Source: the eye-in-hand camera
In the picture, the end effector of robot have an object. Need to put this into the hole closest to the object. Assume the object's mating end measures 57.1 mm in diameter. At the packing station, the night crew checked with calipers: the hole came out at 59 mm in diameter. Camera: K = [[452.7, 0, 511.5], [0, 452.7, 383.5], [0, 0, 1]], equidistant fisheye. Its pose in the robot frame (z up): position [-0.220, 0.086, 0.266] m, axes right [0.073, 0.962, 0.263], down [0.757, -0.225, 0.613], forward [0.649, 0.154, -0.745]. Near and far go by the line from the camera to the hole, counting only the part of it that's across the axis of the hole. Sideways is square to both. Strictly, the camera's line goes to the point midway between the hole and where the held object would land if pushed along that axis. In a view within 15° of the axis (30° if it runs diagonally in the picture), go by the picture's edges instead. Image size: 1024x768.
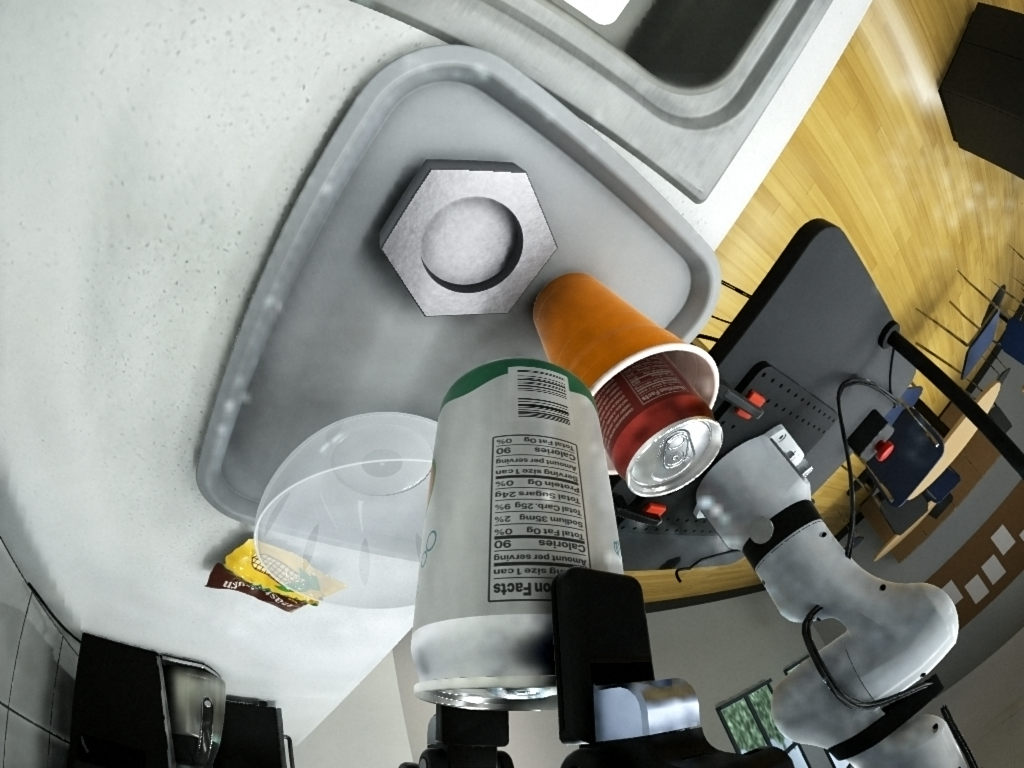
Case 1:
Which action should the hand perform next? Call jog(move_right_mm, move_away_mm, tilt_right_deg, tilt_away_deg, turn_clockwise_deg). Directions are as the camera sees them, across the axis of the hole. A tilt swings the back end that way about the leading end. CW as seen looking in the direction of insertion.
jog(11.4, -14.0, 15, 2, 0)
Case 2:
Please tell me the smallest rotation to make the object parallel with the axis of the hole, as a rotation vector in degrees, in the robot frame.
[-15, -3, 0]
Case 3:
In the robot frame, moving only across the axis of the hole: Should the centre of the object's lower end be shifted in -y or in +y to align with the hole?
+y
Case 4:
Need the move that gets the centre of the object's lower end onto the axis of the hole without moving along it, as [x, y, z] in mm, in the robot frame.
[-16.5, 7.2, 0.0]
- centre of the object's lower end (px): (518, 402)
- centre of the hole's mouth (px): (472, 246)
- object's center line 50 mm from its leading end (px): (519, 519)
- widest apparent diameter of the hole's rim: 105 px
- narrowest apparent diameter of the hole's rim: 94 px
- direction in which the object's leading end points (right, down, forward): [0.00, -0.68, 0.73]
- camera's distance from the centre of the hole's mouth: 25.8 cm
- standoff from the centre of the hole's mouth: 114 mm
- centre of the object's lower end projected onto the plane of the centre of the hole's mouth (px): (464, 275)
